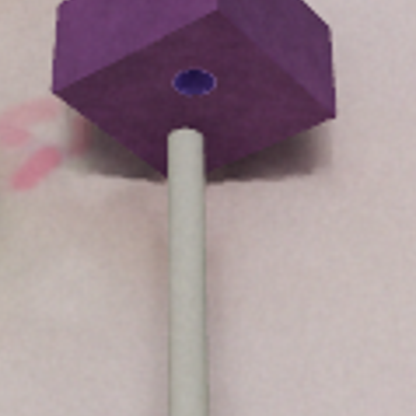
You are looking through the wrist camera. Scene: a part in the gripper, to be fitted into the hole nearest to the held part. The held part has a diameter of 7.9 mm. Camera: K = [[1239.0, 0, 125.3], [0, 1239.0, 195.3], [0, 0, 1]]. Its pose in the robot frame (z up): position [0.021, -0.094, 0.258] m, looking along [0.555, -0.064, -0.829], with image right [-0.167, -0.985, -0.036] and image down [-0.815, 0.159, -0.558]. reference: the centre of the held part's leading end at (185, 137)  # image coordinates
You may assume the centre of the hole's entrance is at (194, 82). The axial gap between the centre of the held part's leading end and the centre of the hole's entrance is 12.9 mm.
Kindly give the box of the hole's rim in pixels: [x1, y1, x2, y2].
[174, 70, 213, 94]
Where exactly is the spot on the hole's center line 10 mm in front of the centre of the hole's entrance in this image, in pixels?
(194, 118)
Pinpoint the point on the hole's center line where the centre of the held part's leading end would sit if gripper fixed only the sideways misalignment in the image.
(194, 129)
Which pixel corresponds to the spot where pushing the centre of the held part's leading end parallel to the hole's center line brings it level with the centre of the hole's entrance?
(186, 91)
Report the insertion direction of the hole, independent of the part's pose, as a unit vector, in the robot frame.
[0.98, -0.20, 0.00]
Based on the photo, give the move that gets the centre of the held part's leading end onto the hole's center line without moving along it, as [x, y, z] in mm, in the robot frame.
[-0.4, -1.8, 3.2]
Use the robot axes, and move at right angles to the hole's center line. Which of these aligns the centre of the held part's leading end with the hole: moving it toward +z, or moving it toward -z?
+z
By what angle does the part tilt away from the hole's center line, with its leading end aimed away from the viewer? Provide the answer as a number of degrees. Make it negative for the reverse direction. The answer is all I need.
-1.3
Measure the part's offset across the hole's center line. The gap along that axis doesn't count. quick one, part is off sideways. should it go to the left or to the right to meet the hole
to the right
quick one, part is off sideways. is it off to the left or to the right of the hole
to the left
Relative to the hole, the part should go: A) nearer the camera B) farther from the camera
A
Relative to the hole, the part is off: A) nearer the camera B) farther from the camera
B
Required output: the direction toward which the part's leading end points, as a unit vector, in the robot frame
[0.98, -0.19, 0.02]
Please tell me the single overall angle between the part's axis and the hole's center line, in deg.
1.5°
